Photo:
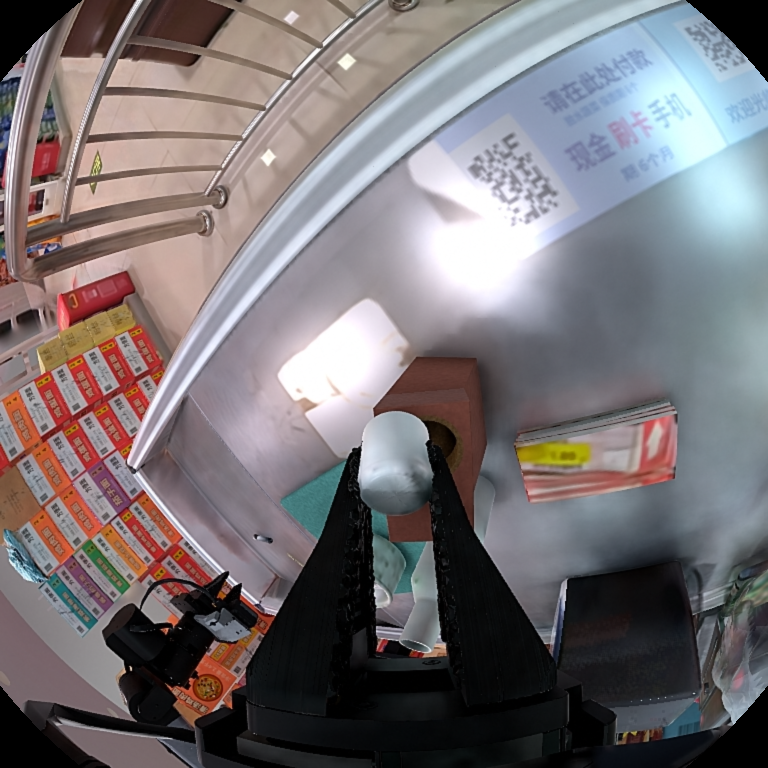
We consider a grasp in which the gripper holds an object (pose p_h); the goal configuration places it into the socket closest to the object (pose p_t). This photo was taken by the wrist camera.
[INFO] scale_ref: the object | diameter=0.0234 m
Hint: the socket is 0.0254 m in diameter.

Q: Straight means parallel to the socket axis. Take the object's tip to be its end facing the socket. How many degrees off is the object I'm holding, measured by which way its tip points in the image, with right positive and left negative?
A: -11°
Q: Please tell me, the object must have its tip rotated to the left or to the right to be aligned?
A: To the right.
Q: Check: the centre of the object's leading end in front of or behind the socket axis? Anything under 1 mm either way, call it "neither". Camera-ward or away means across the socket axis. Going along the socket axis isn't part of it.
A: In front
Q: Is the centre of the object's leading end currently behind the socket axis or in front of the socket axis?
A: In front
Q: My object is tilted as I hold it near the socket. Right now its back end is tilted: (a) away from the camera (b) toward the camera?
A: a
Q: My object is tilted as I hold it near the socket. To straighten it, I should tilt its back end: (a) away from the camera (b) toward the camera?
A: b
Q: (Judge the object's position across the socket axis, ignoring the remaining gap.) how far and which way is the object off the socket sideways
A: 13 mm left
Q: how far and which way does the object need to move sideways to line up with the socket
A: 13 mm right
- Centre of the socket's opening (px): (427, 450)
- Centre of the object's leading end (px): (395, 438)
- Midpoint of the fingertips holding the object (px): (395, 452)
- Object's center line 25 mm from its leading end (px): (395, 489)
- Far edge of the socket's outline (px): (420, 477)
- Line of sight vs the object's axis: 38°
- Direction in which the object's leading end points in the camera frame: [0.03, -0.47, 0.88]
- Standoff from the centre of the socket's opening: 18 mm
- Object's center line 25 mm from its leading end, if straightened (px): (384, 465)
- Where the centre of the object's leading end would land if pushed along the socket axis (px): (401, 425)
